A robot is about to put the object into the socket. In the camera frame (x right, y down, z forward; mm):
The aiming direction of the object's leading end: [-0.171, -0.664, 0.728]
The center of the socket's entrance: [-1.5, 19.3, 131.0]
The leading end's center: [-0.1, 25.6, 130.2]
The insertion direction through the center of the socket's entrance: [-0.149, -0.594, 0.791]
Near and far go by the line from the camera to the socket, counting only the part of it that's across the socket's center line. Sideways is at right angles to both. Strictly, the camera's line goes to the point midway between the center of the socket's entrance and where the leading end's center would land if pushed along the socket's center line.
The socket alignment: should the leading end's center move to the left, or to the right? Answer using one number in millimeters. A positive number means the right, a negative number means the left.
-0.1
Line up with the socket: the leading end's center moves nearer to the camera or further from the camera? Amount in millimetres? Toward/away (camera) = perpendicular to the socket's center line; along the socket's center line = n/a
4.6 mm nearer
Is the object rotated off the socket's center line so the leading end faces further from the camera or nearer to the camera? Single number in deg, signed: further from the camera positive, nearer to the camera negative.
-5.5
